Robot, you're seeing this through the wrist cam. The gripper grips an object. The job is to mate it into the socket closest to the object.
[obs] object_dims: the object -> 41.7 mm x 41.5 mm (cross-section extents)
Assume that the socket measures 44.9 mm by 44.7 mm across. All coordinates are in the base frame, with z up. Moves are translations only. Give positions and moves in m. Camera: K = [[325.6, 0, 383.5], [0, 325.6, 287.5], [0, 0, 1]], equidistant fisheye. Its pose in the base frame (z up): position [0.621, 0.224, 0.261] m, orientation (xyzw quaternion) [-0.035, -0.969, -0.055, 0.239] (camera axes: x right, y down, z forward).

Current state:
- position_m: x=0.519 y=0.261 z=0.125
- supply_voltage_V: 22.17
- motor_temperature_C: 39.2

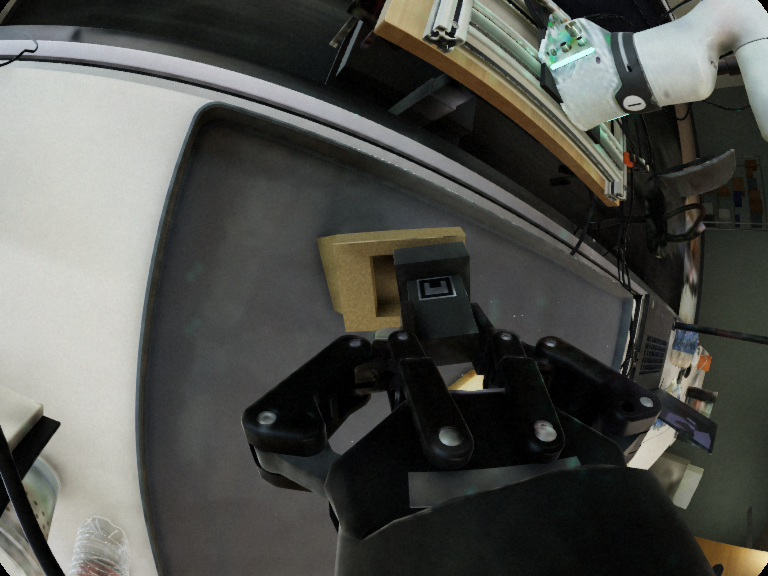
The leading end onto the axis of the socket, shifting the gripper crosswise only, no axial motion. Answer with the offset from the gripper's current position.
x=0.012 y=0.010 z=-0.011
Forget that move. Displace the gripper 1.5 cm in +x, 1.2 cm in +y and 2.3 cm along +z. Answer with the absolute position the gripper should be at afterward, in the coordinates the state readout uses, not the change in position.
x=0.534 y=0.273 z=0.148
